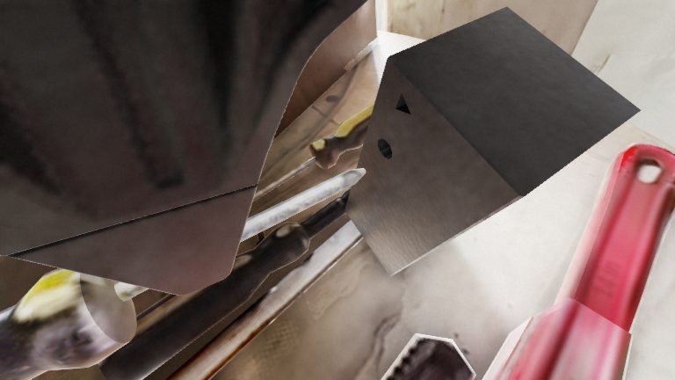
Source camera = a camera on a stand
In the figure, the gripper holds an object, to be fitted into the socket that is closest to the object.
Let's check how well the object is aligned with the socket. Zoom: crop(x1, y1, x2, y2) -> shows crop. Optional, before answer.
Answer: crop(290, 110, 440, 260)
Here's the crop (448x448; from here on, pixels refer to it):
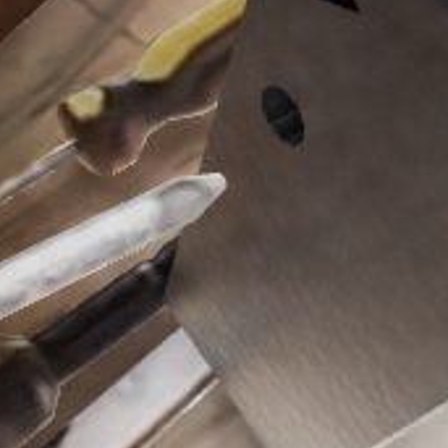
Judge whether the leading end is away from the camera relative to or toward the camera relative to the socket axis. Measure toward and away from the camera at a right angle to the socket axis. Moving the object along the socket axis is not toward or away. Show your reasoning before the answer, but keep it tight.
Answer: Leading end at (221, 181), socket at (282, 115)
Gap along the axis ≈ 7.2 mm
Pushed straight in, it lands at (279, 149)
Its miss has a component of 18.1 px away from the camera
Scale that way ≈ 5.01 px/mm
Offset = 18.1 / 5.01 = 3.6 mm
Answer: Away
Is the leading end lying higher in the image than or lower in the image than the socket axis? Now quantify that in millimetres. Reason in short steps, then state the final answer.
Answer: Leading end at (221, 181), socket at (282, 115)
Gap along the axis ≈ 7.2 mm
Pushed straight in, it lands at (279, 149)
Its miss has a component of 28.4 px down in the image
Scale that way ≈ 10.24 px/mm
Offset = 28.4 / 10.24 = 2.8 mm
Answer: Lower, 2.8 mm
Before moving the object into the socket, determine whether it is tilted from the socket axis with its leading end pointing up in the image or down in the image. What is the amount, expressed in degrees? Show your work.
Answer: Leading end at (221, 181)
10 mm back along its center line: (134, 222)
If it were straight, that would be at (135, 229)
The difference has a component of 6.2 px up in the image
At about 10.7 px/mm, that's 6.2 / 10.7 = 0.6 mm
Its tail end leans asin(0.6 / 10) = 3° that way, so its leading end points down in the image
Answer: Down, 3°
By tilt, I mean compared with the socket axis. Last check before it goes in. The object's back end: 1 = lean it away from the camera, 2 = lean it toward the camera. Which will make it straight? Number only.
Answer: 1
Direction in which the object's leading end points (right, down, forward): [0.84, -0.41, 0.35]
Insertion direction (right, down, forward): [0.83, -0.47, 0.29]
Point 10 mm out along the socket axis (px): (196, 161)
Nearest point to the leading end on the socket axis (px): (221, 148)
